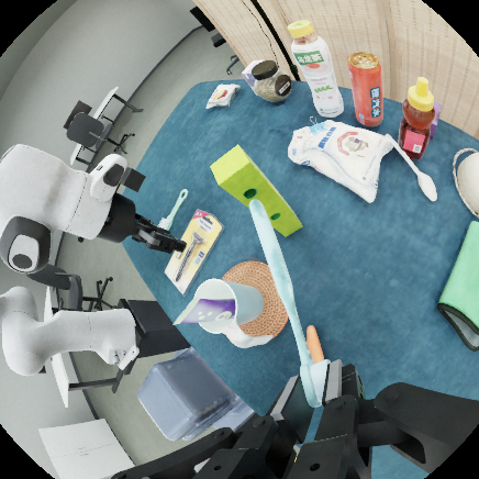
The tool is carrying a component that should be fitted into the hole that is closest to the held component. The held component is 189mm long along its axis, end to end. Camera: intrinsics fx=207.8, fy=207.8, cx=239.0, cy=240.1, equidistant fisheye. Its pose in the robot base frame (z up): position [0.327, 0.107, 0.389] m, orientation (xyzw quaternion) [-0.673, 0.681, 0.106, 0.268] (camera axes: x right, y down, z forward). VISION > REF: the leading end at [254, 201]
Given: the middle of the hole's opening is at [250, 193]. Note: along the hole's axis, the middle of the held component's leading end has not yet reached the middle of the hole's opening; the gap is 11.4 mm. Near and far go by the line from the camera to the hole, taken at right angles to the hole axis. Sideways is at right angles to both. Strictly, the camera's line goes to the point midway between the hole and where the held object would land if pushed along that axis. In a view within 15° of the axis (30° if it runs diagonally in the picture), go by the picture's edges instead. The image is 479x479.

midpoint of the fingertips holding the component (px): [321, 388]
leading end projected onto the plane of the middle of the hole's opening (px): [249, 194]
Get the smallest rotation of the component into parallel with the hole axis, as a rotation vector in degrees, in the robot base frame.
[10, -20, 0]
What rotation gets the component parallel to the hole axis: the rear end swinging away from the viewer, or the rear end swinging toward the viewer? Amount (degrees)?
22° away
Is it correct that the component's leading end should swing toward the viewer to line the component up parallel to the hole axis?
yes
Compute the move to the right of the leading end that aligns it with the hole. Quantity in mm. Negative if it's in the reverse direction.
0
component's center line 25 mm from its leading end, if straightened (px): [263, 220]
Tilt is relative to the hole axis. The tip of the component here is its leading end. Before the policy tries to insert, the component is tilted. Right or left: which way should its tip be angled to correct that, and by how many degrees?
Left, 4 degrees
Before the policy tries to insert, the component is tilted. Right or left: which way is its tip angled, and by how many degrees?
Right, 4 degrees
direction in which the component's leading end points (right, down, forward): [-0.14, -0.68, 0.72]
